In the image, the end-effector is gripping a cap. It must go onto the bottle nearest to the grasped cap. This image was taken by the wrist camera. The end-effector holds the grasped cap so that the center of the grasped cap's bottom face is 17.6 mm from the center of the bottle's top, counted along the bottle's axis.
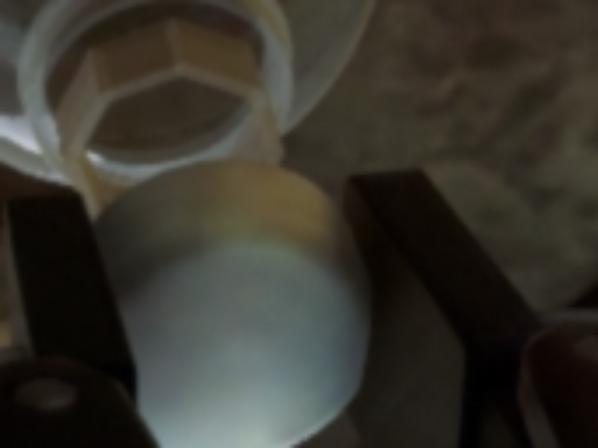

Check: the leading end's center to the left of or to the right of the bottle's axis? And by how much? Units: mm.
0.8 mm right
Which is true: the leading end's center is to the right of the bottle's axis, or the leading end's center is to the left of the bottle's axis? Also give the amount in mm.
0.8 mm right
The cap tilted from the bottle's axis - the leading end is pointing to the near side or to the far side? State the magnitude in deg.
7.1° to the far side
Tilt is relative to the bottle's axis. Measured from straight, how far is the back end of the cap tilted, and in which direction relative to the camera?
7.1°, toward the camera
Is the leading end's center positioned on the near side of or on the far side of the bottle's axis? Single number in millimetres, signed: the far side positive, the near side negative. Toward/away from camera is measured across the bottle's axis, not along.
1.6
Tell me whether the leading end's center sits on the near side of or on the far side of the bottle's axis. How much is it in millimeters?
1.6 mm to the far side
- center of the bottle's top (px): [173, 157]
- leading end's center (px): [210, 286]
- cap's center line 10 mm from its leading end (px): [230, 350]
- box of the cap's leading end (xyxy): [63, 157, 357, 404]
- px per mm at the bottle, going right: 10.4
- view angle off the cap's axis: 35.1°
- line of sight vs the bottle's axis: 38.1°
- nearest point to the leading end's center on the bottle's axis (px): [198, 275]
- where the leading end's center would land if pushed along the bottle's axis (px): [184, 168]
